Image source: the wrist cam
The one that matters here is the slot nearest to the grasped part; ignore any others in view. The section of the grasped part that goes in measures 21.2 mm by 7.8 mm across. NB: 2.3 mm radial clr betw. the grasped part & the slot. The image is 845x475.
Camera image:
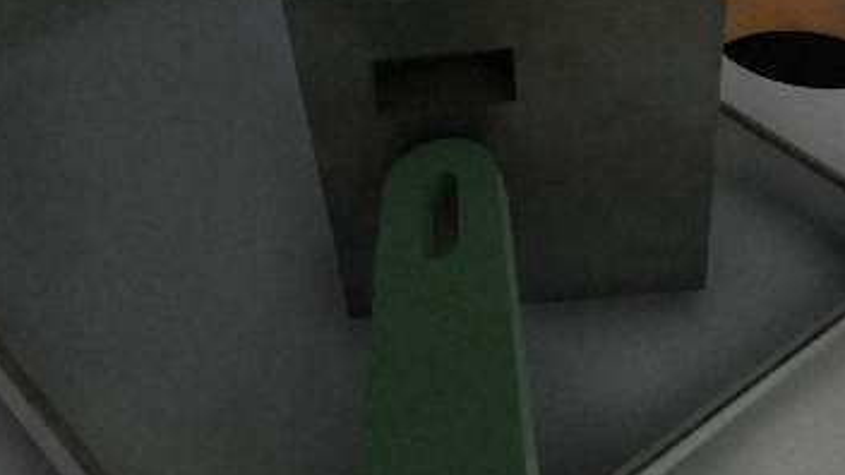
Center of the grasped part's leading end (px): (444, 153)
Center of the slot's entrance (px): (443, 81)
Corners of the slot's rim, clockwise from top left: (366, 60), (514, 46), (517, 102), (374, 115)
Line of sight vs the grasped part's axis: 46.0°
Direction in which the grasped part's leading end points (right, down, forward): [0.00, -0.76, 0.65]
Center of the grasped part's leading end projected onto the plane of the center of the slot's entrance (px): (444, 145)

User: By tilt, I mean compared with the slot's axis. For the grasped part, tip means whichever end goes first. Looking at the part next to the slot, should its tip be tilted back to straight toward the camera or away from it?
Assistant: Its tip should be tilted back away from the camera.

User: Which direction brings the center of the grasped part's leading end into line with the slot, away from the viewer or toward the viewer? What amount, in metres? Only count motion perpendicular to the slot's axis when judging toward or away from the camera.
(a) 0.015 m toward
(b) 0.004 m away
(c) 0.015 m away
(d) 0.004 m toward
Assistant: a

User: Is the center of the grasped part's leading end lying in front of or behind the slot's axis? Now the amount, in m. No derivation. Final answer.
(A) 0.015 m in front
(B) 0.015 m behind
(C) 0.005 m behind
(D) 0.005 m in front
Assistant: B

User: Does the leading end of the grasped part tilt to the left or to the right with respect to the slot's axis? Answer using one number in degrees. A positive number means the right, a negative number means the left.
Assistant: 1.7

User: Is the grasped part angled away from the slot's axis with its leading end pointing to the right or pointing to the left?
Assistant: Right

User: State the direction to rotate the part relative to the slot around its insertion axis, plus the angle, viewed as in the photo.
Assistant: clockwise, 10.8°

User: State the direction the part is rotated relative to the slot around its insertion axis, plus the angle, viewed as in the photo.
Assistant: counterclockwise, 10.8°

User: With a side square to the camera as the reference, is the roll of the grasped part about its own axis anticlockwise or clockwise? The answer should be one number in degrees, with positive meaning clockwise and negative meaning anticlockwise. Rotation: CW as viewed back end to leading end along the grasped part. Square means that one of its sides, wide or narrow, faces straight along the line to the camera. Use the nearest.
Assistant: -15.6
